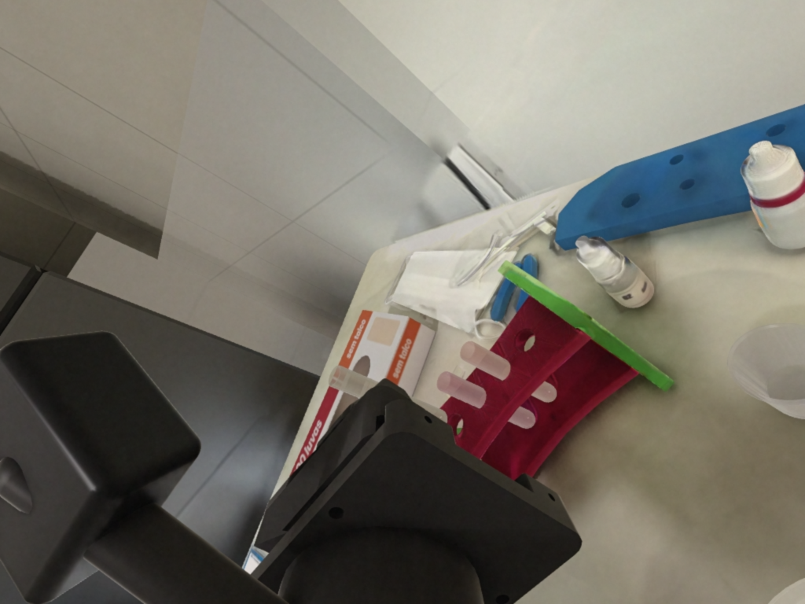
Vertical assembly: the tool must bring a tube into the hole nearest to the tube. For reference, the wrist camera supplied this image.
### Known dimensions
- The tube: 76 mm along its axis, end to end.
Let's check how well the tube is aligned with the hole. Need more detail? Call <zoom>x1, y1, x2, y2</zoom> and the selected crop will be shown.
<zoom>400, 380, 500, 480</zoom>
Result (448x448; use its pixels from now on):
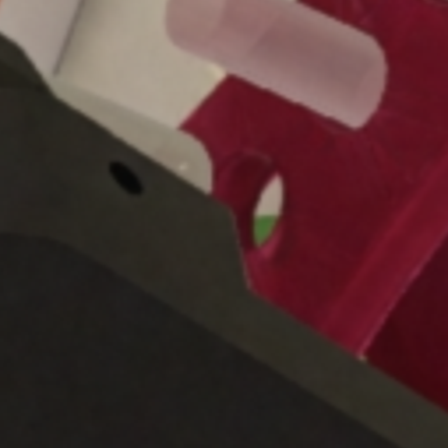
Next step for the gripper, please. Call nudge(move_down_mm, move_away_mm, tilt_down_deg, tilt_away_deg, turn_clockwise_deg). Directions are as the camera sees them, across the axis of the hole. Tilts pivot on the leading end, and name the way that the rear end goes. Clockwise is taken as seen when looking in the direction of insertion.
nudge(-0.2, -5.7, 1, -1, 0)
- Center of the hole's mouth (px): (241, 201)
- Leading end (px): (199, 186)
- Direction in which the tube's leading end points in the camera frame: [0.76, 0.44, 0.48]
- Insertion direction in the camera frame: [0.76, 0.43, 0.49]
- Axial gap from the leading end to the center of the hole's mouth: 2.4 mm
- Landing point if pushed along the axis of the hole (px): (211, 191)
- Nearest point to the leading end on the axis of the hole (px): (228, 196)
